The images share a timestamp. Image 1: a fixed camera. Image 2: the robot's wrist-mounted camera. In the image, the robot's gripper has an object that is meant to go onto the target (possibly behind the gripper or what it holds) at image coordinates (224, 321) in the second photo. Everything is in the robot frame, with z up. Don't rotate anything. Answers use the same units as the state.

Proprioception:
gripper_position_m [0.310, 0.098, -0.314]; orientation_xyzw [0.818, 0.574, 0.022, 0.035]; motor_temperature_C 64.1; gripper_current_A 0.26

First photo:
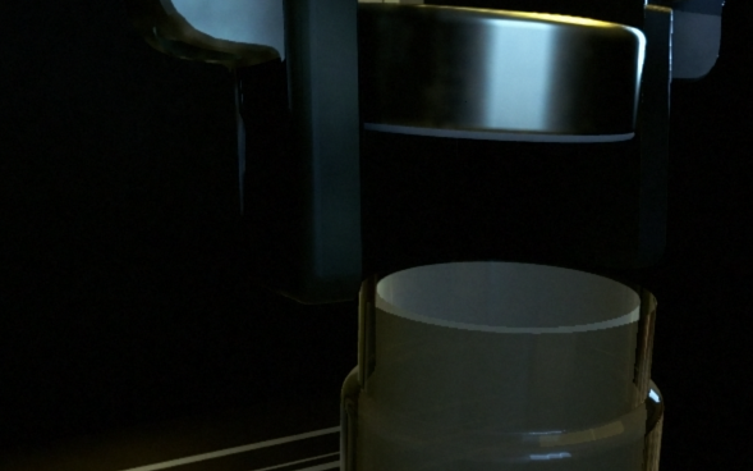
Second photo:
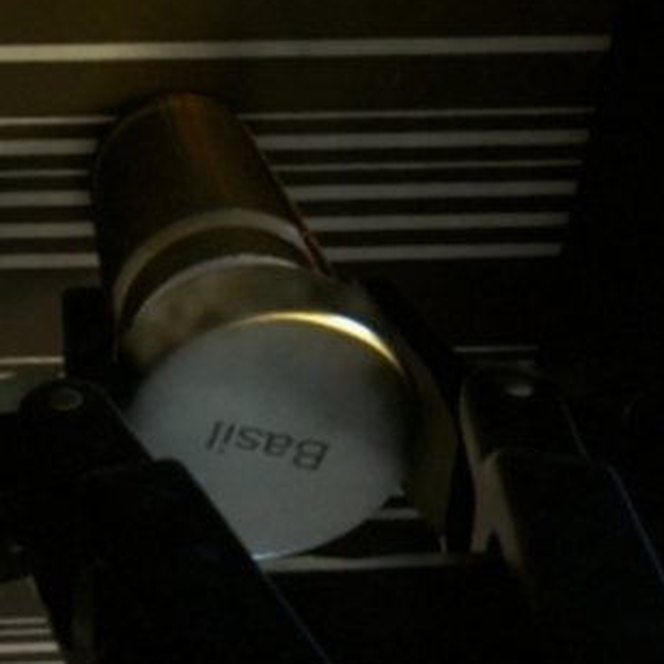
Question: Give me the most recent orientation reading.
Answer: [0.818, 0.574, 0.022, 0.035]
